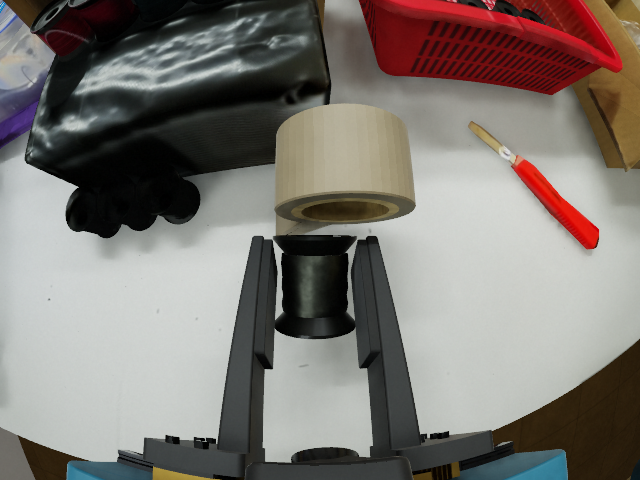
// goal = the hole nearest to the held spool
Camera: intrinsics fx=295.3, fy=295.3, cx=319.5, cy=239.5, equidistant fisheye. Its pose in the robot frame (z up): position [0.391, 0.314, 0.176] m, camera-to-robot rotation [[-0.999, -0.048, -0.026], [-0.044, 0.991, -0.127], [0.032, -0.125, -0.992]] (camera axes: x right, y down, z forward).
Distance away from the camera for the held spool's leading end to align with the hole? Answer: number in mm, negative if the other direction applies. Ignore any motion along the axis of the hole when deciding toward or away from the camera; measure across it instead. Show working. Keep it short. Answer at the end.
Leading end at [314, 235], hole at [345, 212]
Gap along the axis ≈ 7.8 mm
Pushed straight in, it lands at [314, 214]
Its miss has a component of 1.9 px further from the camera
Scale that way ≈ 0.58 px/mm
Offset = 1.9 / 0.58 = 3.3 mm
So: -3.3
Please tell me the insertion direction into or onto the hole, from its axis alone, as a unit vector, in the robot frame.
[0.06, -1.00, 0.00]
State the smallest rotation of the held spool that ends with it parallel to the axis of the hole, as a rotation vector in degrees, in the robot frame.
[9, 1, 1]
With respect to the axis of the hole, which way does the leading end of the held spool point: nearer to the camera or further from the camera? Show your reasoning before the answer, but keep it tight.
If it were straight, the held spool would be seen about 82° from end-on
It's seen about 91° from end-on
Its back end leans 91 - 82 = 9° further from the camera, so its leading end points nearer to the camera
So: Nearer
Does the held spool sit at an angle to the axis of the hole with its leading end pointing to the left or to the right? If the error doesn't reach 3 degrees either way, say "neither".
neither
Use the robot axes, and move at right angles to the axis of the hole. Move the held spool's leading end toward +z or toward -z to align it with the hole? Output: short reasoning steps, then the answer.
Move to the right ≈ 11.3 mm, along [-1.00, -0.06, 0.07]
Move further from the camera ≈ -3.2 mm, along [-0.07, 0.00, -1.00]
z: 11.3 × 0.07 + -3.2 × -1.0 = 4.0 mm
So: +z
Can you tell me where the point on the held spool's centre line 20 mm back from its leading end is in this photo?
[314, 289]
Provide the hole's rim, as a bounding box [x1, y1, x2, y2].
[301, 201, 389, 220]
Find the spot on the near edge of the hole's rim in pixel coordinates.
[347, 201]
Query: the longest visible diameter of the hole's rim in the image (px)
88
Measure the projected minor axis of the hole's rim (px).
19
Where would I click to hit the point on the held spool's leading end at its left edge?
[273, 235]
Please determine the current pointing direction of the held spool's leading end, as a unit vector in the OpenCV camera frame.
[0.00, -1.00, -0.03]
